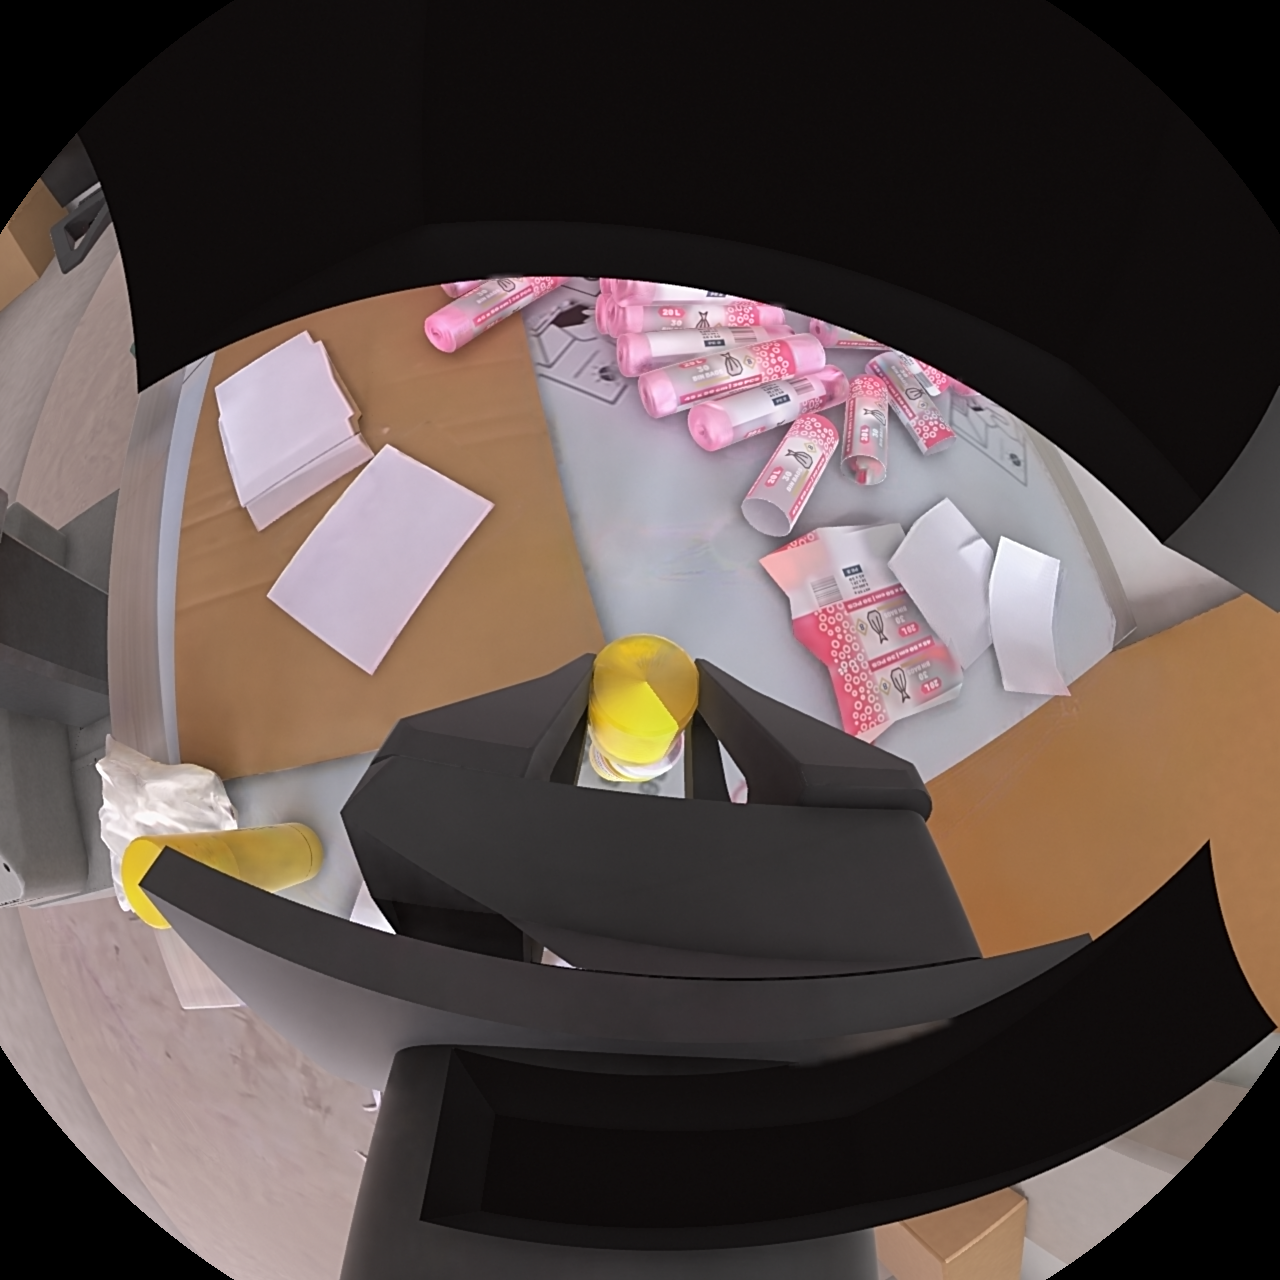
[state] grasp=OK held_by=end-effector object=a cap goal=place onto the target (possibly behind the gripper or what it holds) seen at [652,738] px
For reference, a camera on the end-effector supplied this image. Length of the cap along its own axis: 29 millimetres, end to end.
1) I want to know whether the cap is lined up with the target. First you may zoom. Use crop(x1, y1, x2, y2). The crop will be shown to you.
crop(550, 630, 730, 810)
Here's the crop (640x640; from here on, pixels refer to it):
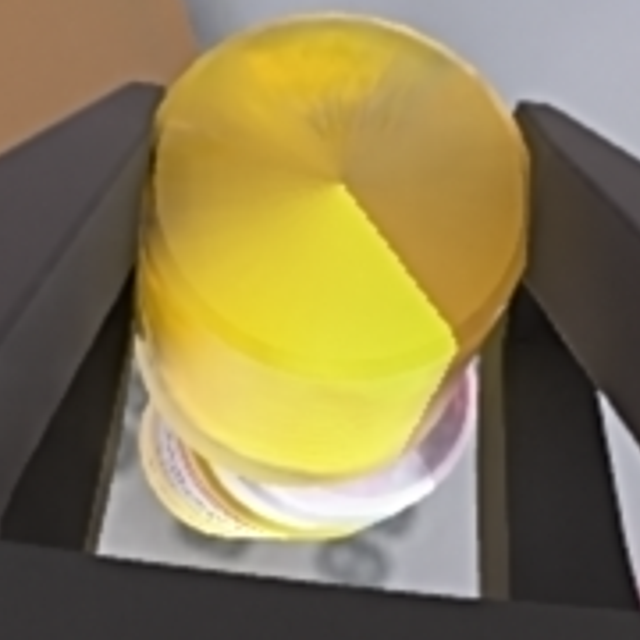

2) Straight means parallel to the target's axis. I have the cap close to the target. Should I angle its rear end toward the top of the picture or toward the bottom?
Bottom

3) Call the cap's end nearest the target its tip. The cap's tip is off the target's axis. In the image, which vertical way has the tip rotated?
Down

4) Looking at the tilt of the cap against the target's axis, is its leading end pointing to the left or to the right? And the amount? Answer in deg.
right, 3°

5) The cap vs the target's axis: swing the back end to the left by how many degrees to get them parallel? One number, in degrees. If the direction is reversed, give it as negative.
-3

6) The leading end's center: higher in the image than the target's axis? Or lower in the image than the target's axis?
higher

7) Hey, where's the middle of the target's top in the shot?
(365,386)

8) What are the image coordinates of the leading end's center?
(299,329)

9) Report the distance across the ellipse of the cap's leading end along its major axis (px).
328 px

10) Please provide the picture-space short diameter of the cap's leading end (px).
306 px

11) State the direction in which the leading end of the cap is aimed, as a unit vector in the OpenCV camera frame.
[-0.10, 0.47, 0.88]

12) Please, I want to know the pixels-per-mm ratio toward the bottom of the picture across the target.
12.2

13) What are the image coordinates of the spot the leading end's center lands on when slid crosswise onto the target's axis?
(377,380)

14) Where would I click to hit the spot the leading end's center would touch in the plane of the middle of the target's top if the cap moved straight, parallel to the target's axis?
(290,336)
